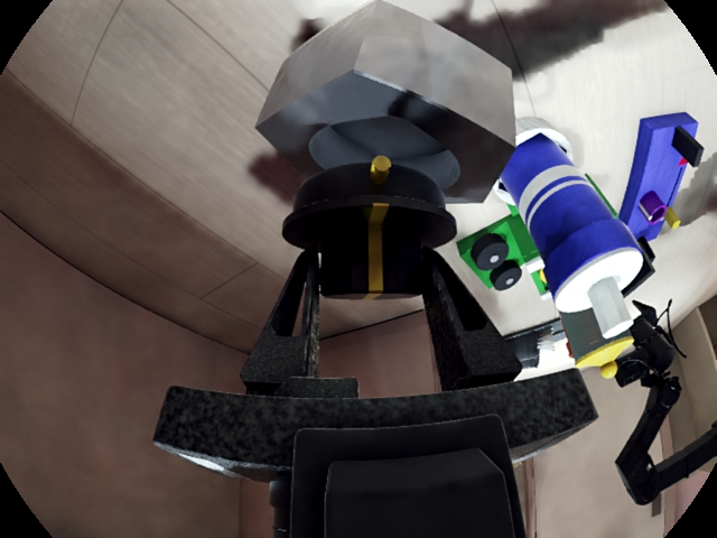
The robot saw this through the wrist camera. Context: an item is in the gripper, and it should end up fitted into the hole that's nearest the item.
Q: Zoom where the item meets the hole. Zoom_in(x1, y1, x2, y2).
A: zoom_in(150, 20, 490, 360)
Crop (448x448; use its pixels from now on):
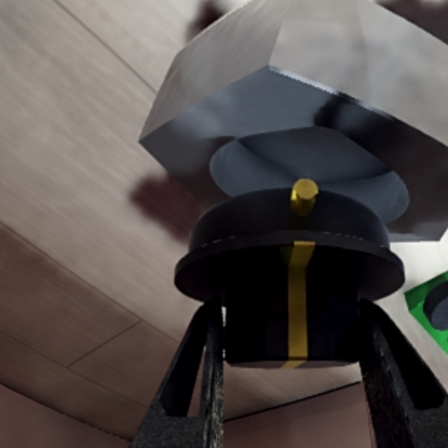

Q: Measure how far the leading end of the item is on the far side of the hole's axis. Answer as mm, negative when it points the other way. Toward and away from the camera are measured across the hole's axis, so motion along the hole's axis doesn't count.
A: -9

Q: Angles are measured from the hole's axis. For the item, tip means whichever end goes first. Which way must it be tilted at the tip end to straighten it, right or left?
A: right

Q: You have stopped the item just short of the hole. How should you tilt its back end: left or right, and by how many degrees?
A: Left, 12°

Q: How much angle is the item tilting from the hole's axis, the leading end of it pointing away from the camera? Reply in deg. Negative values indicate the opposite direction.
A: +6

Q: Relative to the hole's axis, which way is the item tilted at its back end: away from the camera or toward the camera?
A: Toward
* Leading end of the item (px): (288, 235)
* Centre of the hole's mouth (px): (307, 190)
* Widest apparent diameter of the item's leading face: 191 px
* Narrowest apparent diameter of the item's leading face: 80 px
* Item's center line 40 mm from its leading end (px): (290, 347)
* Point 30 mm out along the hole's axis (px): (293, 261)
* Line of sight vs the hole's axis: 64°
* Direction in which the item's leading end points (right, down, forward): [0.00, -0.99, 0.16]
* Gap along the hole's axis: 23 mm
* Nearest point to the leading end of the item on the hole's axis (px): (297, 244)
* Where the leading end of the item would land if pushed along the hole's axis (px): (300, 178)
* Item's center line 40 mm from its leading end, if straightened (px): (266, 345)
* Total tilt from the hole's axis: 13°
